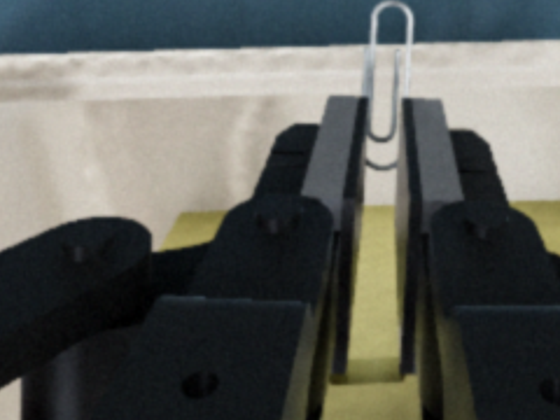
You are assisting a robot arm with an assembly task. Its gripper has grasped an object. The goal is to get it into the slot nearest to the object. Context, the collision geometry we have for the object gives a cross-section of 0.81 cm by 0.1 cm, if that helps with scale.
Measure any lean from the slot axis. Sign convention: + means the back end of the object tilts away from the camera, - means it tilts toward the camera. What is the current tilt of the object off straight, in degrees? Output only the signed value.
-7.1
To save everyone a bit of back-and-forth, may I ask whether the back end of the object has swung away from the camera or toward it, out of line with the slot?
Toward
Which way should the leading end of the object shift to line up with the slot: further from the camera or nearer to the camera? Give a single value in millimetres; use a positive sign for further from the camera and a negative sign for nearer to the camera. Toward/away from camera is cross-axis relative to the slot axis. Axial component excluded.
0
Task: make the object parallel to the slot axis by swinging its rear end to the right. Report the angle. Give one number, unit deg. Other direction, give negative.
-3.5
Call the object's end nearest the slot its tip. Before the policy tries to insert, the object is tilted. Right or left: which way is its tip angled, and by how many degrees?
Left, 3.5 degrees
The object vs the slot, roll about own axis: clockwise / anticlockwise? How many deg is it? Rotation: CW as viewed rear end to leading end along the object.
6.0 degrees clockwise
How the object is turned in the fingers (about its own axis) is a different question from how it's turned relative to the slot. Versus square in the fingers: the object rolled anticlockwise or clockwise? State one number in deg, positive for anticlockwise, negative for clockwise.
-4.8
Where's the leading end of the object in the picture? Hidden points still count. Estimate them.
(380, 170)
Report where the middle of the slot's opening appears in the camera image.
(367, 371)
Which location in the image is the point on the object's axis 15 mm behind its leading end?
(385, 86)
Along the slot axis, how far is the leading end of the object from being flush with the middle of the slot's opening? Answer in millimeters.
34 mm
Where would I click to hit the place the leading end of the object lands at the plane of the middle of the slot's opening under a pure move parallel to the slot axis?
(382, 372)
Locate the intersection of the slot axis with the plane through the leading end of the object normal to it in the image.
(365, 170)
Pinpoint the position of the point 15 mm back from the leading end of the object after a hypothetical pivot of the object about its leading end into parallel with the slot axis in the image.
(380, 82)
